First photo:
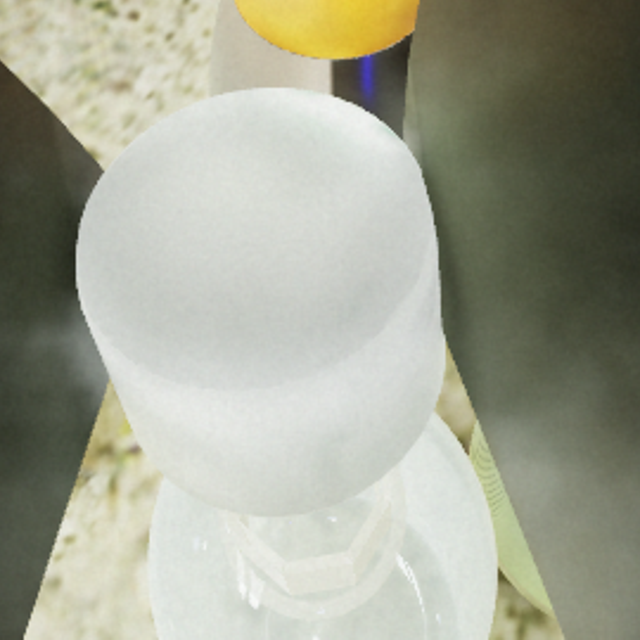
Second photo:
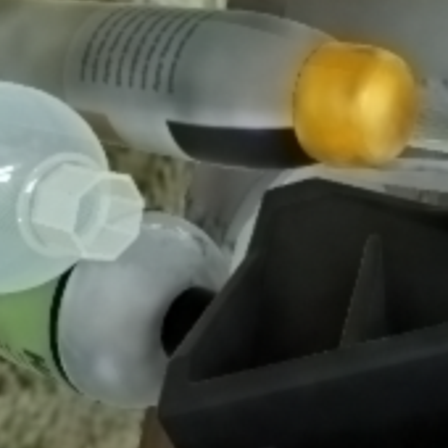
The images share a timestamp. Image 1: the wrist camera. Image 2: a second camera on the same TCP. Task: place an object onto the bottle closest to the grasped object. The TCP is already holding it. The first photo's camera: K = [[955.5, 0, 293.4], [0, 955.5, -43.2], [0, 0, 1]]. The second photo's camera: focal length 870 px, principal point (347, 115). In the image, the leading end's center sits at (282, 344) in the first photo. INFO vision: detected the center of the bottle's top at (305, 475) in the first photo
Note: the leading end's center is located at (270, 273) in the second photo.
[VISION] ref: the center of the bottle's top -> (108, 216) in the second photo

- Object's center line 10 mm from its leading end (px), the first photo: (266, 279)
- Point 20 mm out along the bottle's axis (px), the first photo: (296, 432)
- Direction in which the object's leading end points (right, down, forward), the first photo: [0.12, 0.78, 0.61]
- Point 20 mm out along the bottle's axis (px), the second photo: (161, 230)
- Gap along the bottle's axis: 57 mm
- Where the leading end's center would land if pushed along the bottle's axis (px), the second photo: (101, 225)
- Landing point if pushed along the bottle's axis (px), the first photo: (313, 497)
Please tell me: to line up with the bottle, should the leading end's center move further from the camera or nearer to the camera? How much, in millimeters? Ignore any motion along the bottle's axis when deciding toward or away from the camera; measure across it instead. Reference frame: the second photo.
Further, 1 mm
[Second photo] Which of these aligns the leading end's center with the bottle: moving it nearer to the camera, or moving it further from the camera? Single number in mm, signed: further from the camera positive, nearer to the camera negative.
1
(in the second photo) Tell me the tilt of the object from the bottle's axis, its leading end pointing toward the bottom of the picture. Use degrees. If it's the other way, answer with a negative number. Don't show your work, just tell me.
10
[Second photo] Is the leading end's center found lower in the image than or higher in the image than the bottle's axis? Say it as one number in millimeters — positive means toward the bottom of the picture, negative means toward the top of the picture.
3
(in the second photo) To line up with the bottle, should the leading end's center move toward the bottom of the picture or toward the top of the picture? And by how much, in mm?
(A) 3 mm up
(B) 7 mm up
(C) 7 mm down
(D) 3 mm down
A
